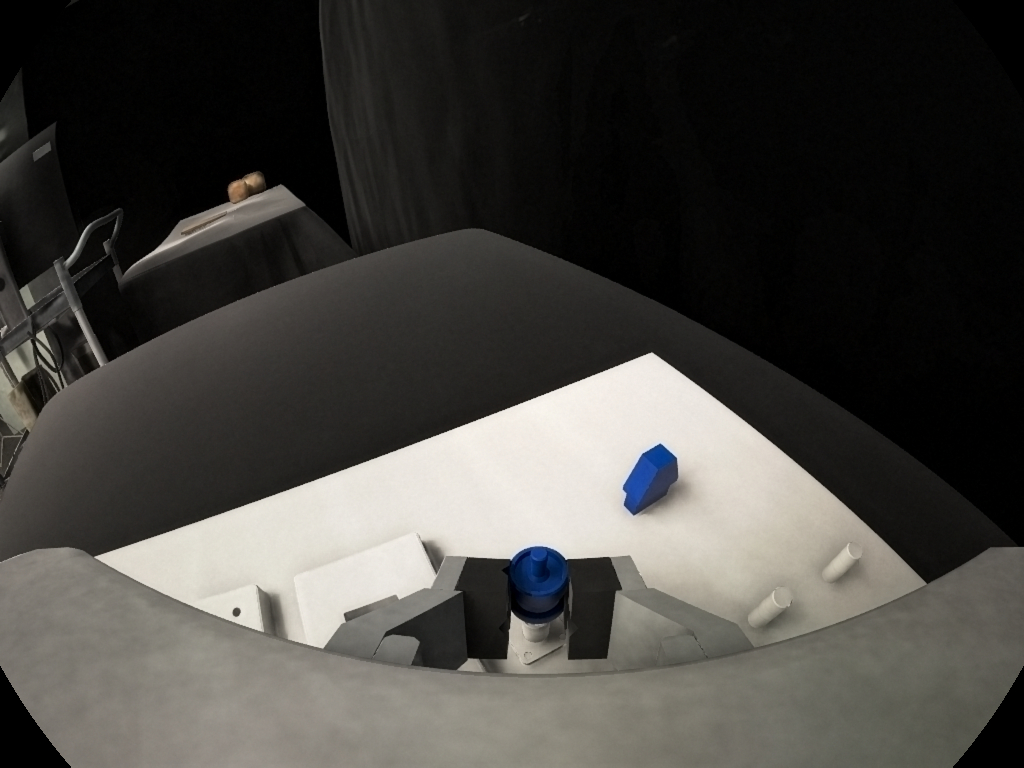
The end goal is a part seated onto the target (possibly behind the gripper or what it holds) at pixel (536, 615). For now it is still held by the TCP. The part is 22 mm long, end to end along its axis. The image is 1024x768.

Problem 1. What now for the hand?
Tilt the part's tail end 5° towards the camera, pivoting on its leading end. Move the part 1.7 mm away from the camera. Then push it straight on.

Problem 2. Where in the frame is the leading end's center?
(537, 598)

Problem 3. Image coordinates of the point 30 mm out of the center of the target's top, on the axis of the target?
(537, 572)

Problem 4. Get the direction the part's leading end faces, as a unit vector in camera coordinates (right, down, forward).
[0.03, 0.84, 0.55]

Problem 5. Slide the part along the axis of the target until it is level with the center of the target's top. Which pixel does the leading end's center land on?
(536, 621)
